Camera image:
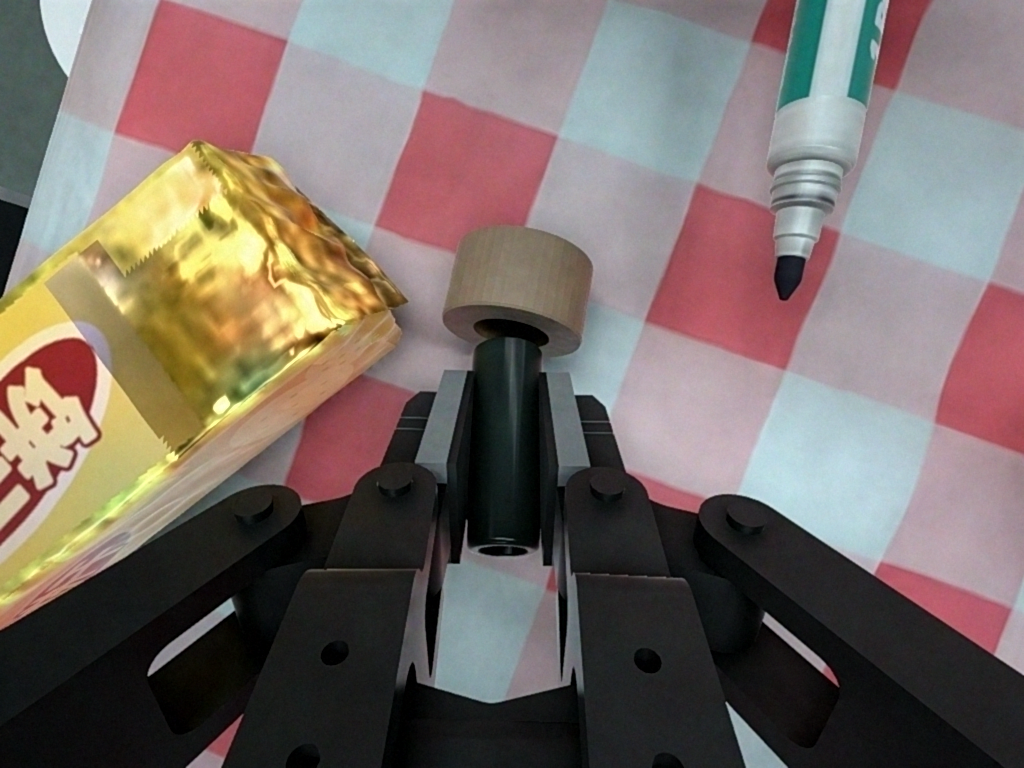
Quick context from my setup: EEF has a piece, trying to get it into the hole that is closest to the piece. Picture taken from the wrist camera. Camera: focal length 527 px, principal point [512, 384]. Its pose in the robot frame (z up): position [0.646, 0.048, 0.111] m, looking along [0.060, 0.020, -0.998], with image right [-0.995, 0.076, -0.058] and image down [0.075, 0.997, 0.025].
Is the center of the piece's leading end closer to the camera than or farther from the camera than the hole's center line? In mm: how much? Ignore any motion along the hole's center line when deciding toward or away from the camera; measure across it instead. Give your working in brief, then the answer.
Leading end at [507, 355], hole at [511, 334]
Gap along the axis ≈ 5.1 mm
Pushed straight in, it lands at [511, 334]
Its miss has a component of 0.3 px farther from the camera
Scale that way ≈ 1.41 px/mm
Offset = 0.3 / 1.41 = 0.2 mm
Final answer: farther, 0.2 mm
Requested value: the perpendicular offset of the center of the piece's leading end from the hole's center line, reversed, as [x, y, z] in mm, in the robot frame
[0.1, -0.1, 0.2]
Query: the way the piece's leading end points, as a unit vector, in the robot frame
[-0.05, -0.87, -0.50]
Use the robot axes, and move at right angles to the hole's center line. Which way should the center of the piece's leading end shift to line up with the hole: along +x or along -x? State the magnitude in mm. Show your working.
Move right ≈ -0.1 mm, along [-0.96, 0.26, -0.07]
Move farther from the camera ≈ -0.2 mm, along [0.14, 0.24, -0.96]
x: -0.1 × -0.96 + -0.2 × 0.14 = 0.1 mm
Final answer: +x, 0.1 mm
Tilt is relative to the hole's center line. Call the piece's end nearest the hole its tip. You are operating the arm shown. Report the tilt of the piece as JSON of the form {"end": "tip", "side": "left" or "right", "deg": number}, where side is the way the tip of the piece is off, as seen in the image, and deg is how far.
{"end": "tip", "side": "left", "deg": 8}
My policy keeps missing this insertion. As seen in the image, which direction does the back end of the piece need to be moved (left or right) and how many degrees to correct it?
Left, 8 degrees
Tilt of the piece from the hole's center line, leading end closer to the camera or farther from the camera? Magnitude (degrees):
farther, 15 degrees
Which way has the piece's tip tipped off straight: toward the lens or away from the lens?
Away from the lens, by 15°.
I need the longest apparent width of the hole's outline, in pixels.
77 px
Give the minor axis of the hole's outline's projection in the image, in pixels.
26 px
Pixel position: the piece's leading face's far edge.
[505, 372]
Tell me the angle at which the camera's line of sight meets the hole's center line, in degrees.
71 degrees
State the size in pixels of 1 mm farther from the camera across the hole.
1.4
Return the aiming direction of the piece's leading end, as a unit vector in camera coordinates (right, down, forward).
[0.02, -0.88, 0.48]
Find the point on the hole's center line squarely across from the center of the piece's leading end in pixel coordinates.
[507, 354]
